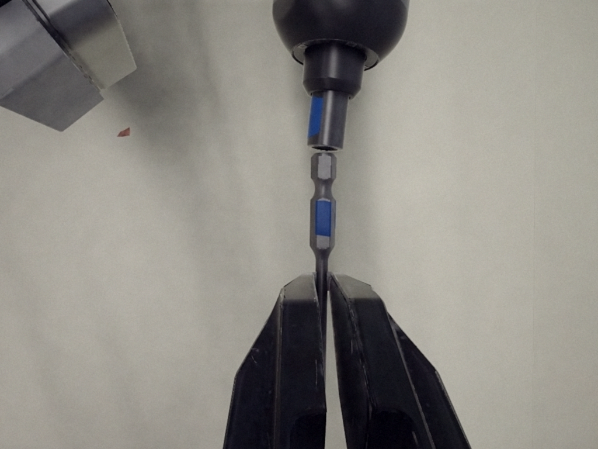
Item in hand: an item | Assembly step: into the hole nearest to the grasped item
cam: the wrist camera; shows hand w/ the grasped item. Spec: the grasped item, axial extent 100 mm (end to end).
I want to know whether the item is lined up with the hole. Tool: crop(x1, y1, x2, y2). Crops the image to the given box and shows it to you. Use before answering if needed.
crop(240, 130, 390, 280)
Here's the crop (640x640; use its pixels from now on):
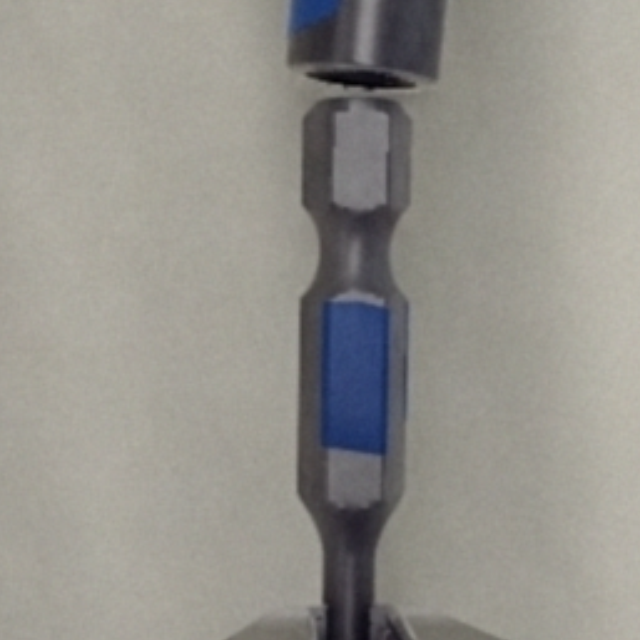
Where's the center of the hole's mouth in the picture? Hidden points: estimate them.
(361, 80)
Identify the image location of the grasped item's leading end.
(357, 100)
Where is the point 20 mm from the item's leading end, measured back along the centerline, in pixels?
(351, 411)
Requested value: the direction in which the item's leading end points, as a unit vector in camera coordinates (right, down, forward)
[0.01, -1.00, -0.07]
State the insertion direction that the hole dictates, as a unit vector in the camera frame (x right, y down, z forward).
[0.11, -0.99, -0.07]
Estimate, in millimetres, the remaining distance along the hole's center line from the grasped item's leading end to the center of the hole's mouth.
1.5 mm
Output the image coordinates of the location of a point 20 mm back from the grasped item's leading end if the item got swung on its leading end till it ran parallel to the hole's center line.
(322, 409)
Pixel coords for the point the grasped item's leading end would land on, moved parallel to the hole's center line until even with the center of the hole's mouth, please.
(360, 76)
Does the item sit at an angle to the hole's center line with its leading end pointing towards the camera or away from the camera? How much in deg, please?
0°
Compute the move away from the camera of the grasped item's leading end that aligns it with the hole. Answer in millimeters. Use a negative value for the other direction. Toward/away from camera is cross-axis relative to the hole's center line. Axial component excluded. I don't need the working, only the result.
1.8
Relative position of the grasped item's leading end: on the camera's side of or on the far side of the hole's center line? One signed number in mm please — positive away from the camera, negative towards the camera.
-1.8
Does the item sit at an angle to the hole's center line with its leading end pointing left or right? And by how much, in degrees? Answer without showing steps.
5° left
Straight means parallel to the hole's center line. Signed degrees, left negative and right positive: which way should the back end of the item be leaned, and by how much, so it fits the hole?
-5°
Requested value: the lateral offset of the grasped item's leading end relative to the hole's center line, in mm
1.8
